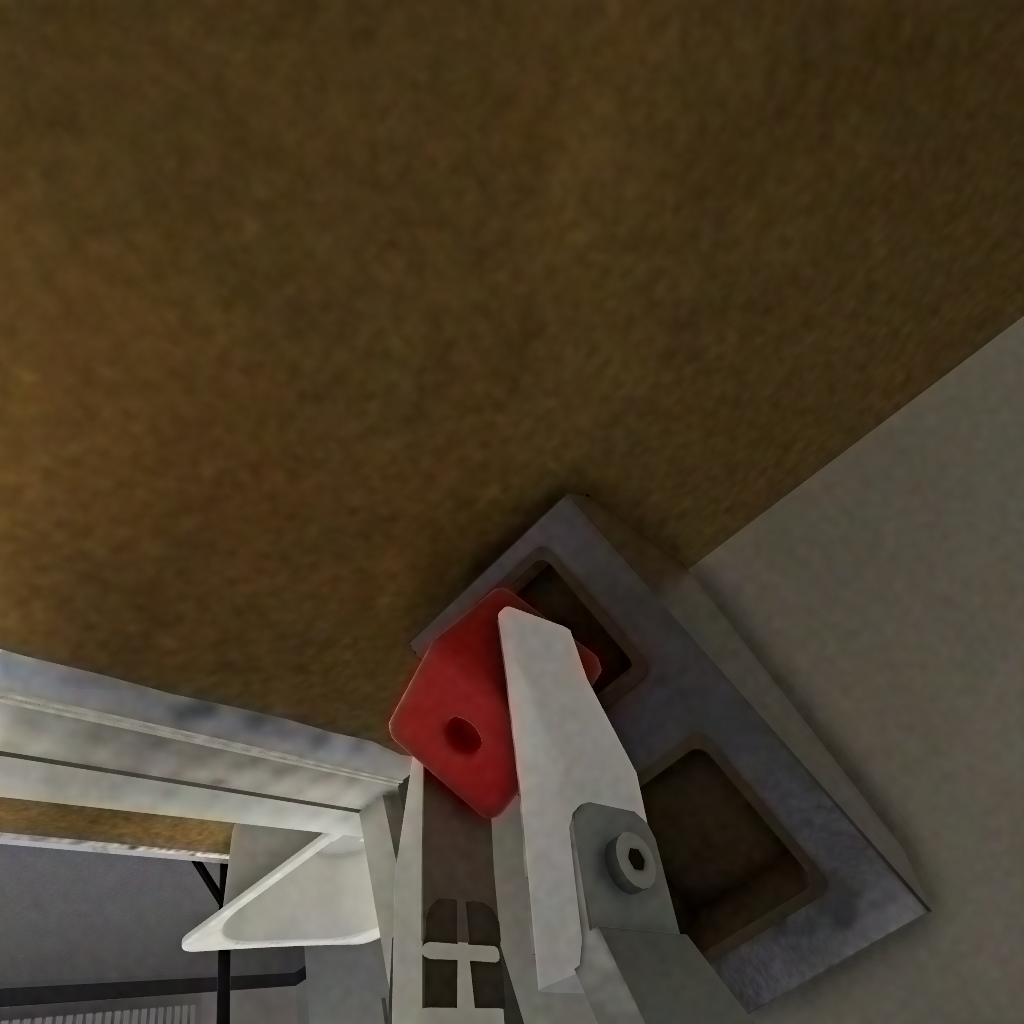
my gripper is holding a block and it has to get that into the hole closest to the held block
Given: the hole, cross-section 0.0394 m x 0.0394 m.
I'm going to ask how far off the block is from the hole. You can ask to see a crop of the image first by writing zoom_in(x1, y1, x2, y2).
zoom_in(360, 440, 760, 840)
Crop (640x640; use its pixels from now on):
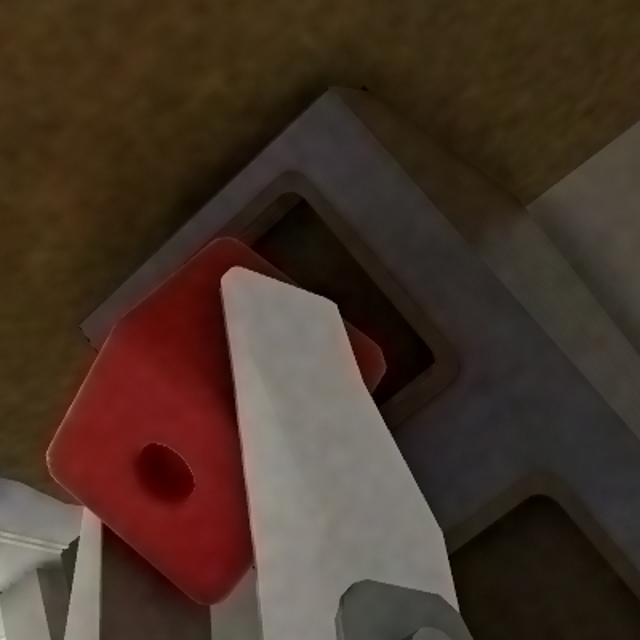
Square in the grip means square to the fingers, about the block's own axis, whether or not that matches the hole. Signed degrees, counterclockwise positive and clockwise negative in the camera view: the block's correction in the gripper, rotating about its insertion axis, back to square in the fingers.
-11°
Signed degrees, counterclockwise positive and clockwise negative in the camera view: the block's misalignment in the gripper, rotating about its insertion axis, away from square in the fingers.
11°
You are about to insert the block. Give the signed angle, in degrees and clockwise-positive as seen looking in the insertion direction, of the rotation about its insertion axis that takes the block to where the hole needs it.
+12°
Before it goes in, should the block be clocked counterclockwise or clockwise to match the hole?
clockwise
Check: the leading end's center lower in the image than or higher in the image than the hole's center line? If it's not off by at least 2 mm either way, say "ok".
ok
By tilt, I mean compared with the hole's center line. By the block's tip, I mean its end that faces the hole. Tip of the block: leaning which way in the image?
Right
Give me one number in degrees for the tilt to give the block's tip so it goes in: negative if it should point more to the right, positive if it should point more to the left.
+5°
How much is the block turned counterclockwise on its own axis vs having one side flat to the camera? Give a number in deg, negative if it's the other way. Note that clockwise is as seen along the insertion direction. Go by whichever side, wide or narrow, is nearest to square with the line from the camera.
5
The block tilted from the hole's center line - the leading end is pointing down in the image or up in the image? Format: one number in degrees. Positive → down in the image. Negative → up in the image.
-17
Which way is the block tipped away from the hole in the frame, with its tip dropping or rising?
rising
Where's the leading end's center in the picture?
[265, 355]
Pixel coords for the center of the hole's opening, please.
[284, 341]
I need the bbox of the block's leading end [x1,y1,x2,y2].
[151, 225, 396, 478]
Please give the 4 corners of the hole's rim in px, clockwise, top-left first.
[143, 321], [292, 183], [443, 365], [276, 499]
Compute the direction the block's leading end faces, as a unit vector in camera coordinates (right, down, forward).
[0.44, -0.27, 0.86]
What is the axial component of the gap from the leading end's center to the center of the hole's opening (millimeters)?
10.1
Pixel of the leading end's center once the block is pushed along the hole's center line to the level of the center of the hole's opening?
[285, 342]
